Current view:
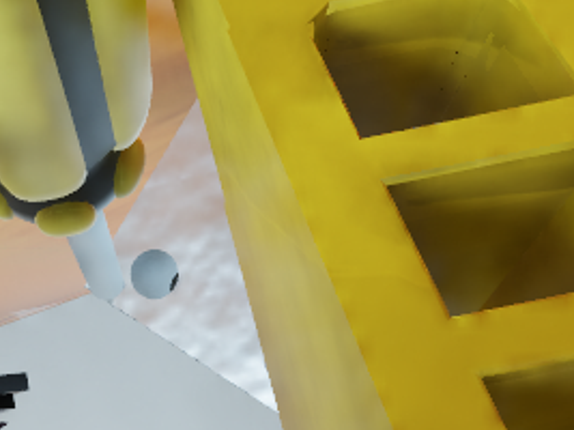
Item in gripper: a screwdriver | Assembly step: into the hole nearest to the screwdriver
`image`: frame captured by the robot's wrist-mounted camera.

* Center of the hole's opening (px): (154, 274)
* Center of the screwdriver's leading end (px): (111, 297)
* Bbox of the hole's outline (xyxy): [130, 249, 178, 299]
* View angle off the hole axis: 15.9°
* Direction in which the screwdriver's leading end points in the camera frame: [0.08, 0.34, 0.94]
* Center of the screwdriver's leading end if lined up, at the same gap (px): (109, 255)
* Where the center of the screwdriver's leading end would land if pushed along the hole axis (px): (156, 311)

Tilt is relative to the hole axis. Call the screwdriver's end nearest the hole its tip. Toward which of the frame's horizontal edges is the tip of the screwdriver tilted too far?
Toward the bottom edge

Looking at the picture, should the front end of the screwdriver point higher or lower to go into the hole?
higher

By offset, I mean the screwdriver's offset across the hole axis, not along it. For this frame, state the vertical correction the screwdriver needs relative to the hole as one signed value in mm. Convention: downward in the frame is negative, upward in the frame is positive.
+6 mm

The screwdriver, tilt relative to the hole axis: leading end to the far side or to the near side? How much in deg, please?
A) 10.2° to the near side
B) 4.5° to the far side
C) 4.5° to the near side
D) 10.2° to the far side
D

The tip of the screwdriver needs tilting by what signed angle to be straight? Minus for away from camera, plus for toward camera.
+10.2°

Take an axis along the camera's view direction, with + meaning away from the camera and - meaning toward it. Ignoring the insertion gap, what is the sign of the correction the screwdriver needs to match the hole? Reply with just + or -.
+
